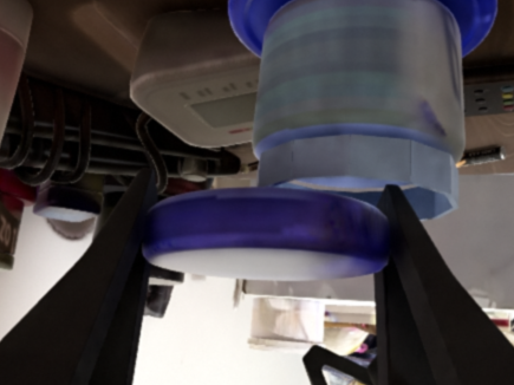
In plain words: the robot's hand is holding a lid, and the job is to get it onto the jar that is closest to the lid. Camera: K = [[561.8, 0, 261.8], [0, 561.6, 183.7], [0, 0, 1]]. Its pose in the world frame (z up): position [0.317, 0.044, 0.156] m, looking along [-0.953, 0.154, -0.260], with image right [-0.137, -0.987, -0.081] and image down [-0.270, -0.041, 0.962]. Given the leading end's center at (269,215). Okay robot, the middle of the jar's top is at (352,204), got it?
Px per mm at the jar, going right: 3.8
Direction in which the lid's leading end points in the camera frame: [0.05, -0.96, 0.28]
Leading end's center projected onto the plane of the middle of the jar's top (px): (271,189)
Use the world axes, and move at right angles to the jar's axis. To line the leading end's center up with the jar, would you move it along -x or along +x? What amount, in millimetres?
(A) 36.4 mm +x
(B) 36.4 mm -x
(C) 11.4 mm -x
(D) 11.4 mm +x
C
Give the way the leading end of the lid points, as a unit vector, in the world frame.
[-0.02, 0.04, -1.00]
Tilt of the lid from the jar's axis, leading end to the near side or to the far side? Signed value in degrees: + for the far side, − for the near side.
1
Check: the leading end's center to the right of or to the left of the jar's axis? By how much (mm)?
Left, 21.4 mm
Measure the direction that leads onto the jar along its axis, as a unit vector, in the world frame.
[0.00, 0.00, -1.00]
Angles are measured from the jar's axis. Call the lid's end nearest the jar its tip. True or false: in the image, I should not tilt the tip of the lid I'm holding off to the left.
True
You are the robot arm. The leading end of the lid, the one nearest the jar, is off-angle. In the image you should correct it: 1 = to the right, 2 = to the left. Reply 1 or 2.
1
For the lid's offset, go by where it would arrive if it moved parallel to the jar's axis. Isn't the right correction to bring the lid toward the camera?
No
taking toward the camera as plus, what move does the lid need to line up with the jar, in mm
-10.1 mm
